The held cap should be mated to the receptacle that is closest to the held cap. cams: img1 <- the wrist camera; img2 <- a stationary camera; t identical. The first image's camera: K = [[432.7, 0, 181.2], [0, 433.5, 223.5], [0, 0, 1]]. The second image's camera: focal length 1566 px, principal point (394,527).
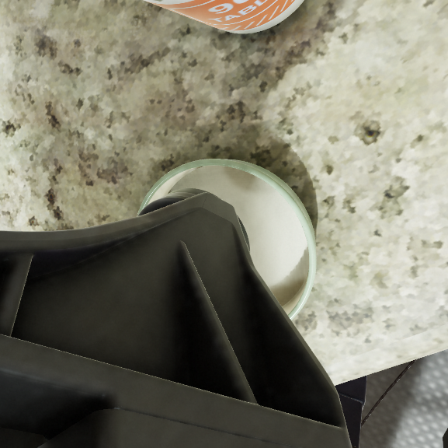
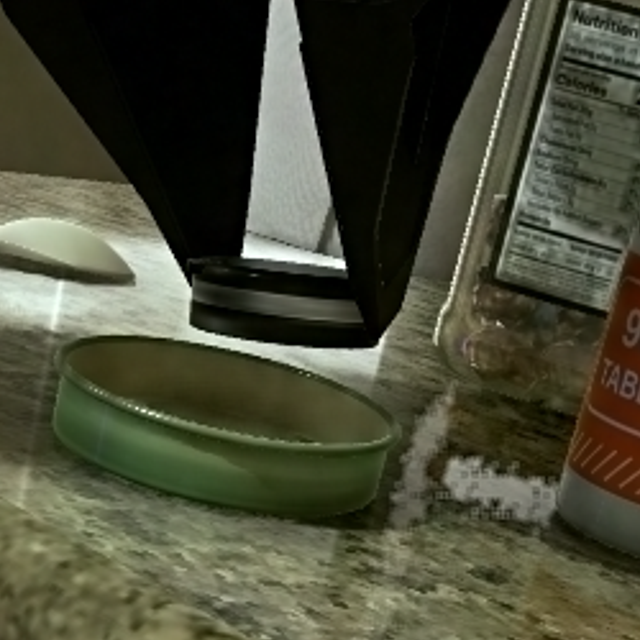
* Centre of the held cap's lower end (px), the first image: (198,242)
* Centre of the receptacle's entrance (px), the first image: (216,255)
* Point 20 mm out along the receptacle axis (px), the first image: (196,274)
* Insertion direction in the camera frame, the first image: [0.41, -0.26, 0.87]
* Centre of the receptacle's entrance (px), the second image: (232,387)
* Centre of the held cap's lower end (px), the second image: (284,334)
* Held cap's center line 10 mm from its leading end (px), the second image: (289,287)
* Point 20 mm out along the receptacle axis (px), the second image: (252,295)
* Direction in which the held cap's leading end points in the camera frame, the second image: [-0.12, 0.97, 0.22]
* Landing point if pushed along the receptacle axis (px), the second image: (271,390)
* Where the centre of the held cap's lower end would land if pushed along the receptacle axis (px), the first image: (210,232)
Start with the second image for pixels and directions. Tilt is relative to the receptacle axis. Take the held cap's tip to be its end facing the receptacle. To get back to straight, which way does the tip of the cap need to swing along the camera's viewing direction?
Away from the camera
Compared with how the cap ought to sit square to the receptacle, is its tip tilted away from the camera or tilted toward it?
Toward it
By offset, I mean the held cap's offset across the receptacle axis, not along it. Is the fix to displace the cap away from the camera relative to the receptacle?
No
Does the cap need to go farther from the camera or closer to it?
Closer to the camera, by 4.7 mm.
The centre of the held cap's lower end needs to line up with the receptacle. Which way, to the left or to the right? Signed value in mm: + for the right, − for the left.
-8.2
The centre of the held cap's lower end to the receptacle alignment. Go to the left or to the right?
Left
